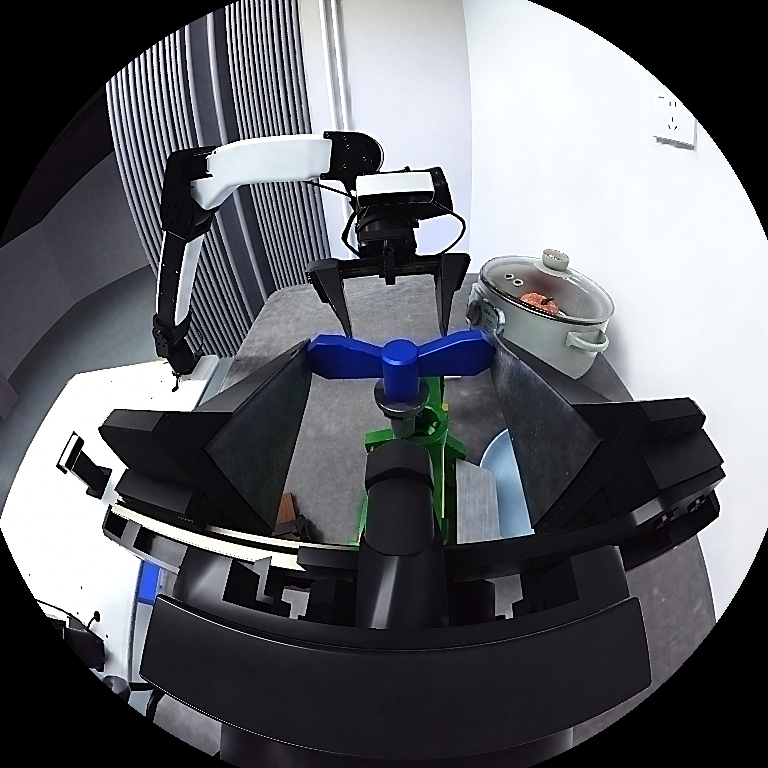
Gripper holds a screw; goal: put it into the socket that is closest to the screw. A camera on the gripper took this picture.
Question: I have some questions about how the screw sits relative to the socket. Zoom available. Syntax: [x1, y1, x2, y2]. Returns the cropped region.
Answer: [350, 350, 470, 470]
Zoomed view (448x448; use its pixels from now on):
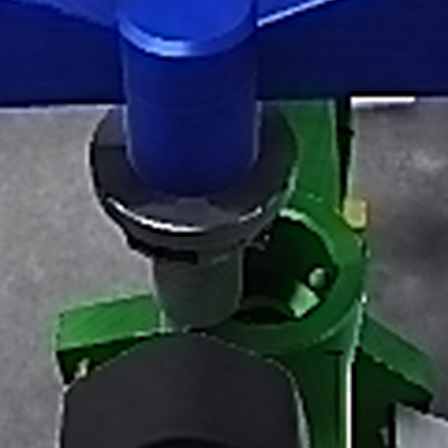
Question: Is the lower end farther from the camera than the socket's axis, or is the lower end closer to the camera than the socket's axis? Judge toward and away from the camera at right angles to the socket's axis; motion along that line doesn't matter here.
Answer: closer
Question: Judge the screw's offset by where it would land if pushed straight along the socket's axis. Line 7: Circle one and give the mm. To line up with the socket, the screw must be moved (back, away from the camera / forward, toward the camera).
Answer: Back, away from the camera, 6.3 mm
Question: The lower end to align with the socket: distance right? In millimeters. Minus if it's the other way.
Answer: 8.9
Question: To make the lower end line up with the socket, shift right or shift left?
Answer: right
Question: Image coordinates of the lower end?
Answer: (198, 296)
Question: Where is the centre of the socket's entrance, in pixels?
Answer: (262, 262)
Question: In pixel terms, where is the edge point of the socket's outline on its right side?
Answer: (334, 262)
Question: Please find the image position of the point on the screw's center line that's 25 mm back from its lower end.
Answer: (194, 177)
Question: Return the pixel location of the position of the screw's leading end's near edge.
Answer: (197, 333)
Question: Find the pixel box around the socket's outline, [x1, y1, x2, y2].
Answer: [192, 209, 332, 321]
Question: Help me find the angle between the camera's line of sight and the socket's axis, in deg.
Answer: 37
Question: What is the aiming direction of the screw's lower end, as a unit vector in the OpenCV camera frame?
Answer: [0.07, 0.69, 0.72]
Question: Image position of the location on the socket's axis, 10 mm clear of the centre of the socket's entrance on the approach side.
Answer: (264, 217)
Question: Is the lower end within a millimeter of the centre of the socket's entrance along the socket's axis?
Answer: yes
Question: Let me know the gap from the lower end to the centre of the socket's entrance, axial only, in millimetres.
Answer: 0.7
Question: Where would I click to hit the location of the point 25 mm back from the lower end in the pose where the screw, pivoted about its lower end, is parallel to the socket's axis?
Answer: (194, 174)
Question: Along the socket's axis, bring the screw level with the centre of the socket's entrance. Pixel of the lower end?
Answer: (198, 299)
